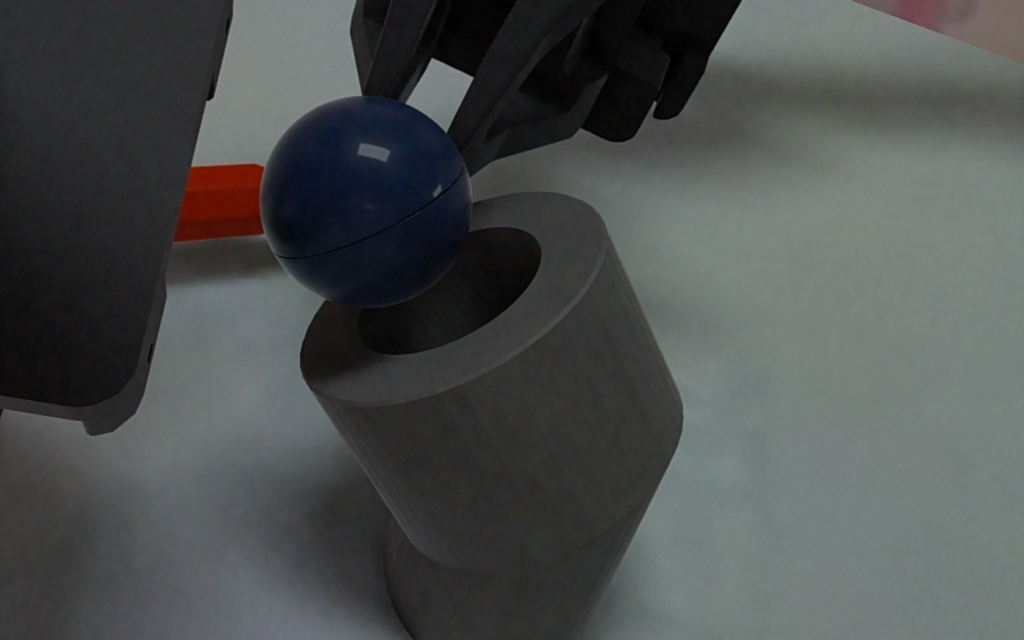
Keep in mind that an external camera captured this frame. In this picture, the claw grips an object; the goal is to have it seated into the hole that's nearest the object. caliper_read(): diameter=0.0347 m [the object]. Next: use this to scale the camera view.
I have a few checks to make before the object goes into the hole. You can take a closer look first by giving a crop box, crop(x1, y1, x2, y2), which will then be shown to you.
crop(210, 110, 640, 540)
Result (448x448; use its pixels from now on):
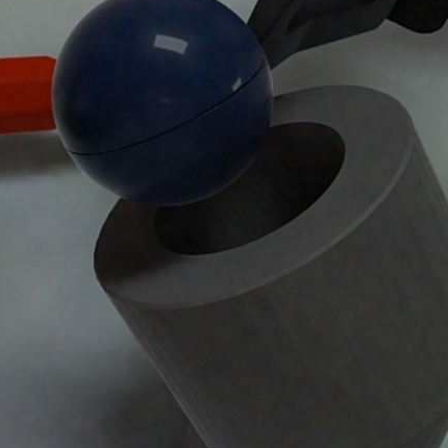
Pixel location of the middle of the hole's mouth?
x=248, y=185
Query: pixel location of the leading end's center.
x=208, y=188
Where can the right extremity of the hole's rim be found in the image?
x=340, y=134
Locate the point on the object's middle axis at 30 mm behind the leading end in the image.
x=128, y=25
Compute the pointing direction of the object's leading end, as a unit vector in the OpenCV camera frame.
[0.37, 0.83, 0.41]
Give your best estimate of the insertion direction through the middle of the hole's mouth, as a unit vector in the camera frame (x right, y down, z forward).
[0.40, 0.76, 0.51]
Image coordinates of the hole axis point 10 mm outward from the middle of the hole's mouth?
x=222, y=137
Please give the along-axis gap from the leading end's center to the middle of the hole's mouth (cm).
0.40 cm
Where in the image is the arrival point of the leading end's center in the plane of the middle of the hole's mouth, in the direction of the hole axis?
x=219, y=207
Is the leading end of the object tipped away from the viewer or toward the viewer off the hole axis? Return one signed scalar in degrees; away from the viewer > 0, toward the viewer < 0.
-6
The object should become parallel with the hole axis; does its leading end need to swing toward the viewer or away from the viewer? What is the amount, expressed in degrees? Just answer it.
Away, 6 degrees
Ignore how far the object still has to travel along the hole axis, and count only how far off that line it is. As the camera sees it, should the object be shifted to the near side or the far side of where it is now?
the far side
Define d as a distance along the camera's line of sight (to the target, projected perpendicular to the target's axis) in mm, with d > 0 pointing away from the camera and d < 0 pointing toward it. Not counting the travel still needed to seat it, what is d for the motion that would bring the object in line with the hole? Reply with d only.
2.1
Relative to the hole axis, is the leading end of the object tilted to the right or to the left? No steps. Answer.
Left
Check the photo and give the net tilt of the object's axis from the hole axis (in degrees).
7 degrees
